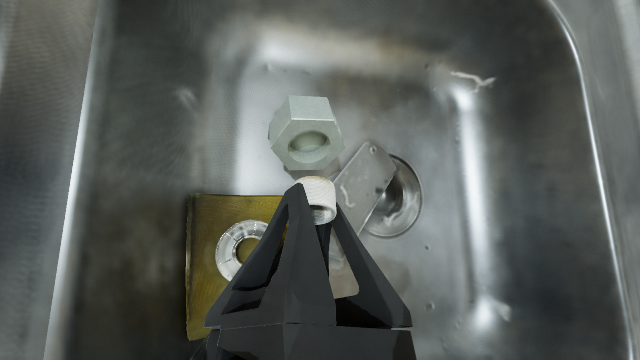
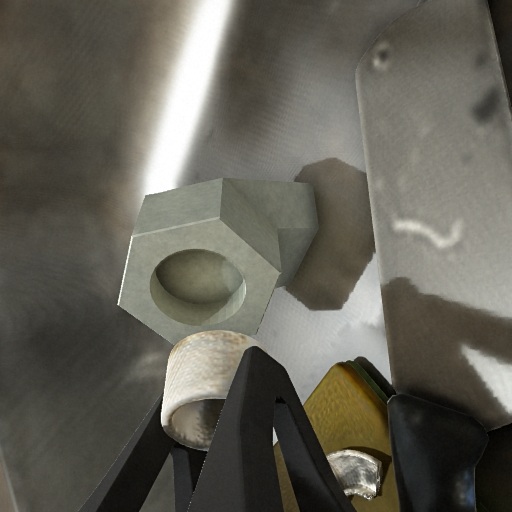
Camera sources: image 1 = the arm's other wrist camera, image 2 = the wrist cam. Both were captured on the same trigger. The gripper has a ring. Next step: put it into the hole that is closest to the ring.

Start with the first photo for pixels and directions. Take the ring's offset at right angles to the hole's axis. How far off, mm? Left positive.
2 mm
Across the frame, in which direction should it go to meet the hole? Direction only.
right
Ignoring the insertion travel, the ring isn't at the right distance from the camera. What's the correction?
Bring it closer to the camera.
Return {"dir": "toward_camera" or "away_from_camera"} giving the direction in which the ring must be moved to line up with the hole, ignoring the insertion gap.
{"dir": "toward_camera"}
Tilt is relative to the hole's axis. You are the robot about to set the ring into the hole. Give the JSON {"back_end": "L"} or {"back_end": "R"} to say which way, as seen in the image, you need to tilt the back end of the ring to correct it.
{"back_end": "R"}
